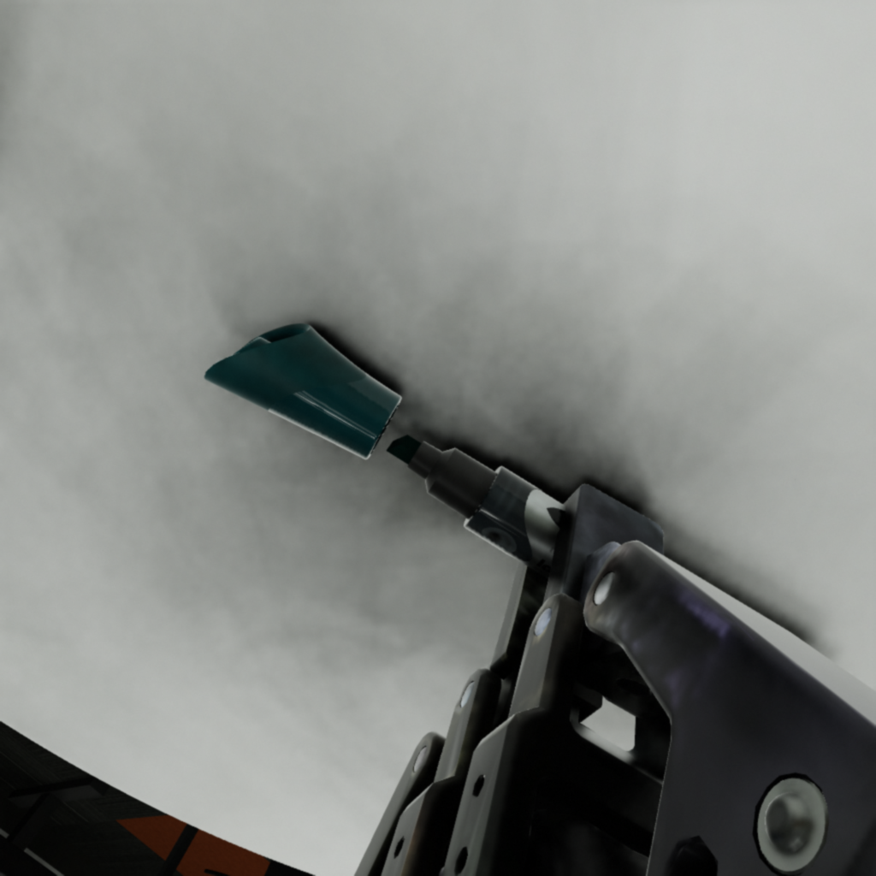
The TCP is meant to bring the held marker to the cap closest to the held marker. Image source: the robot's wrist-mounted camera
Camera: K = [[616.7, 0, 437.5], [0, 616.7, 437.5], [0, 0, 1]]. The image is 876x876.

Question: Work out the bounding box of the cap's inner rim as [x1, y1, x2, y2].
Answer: [370, 402, 399, 454]
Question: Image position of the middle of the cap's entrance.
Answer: (384, 428)
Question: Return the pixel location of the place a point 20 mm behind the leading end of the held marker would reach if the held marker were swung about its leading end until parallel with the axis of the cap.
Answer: (467, 484)
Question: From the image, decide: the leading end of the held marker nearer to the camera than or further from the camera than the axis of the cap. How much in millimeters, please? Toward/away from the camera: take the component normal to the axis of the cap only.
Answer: Unclear from this view: probably between 8.0 mm nearer and 19.0 mm further. I'd look again from closer, or from another side.
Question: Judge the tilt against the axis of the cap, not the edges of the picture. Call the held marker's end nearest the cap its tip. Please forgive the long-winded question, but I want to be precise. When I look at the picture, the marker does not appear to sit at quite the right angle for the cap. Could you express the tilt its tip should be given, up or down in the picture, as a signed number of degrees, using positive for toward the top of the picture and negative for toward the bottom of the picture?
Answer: -3°
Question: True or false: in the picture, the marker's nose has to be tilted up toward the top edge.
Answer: False
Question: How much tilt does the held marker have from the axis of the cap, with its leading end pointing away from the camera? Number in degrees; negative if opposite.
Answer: 3
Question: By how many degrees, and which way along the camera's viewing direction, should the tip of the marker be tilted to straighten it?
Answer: 3° toward the camera
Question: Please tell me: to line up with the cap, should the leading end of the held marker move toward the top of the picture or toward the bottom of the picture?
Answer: Up
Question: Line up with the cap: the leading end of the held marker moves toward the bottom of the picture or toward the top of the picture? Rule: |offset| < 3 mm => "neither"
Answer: neither
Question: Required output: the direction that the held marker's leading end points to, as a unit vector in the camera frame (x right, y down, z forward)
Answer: [-0.85, -0.53, 0.01]
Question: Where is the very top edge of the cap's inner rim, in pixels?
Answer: (399, 402)
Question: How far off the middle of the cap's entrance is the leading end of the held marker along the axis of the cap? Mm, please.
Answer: 2.8 mm
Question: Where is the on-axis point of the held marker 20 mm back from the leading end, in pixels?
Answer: (465, 487)
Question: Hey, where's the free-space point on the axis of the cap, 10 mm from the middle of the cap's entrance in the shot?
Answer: (423, 450)
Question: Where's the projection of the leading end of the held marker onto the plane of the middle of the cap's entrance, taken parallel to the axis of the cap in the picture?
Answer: (380, 436)
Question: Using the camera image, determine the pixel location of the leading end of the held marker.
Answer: (391, 442)
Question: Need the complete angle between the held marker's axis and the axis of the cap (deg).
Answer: 4
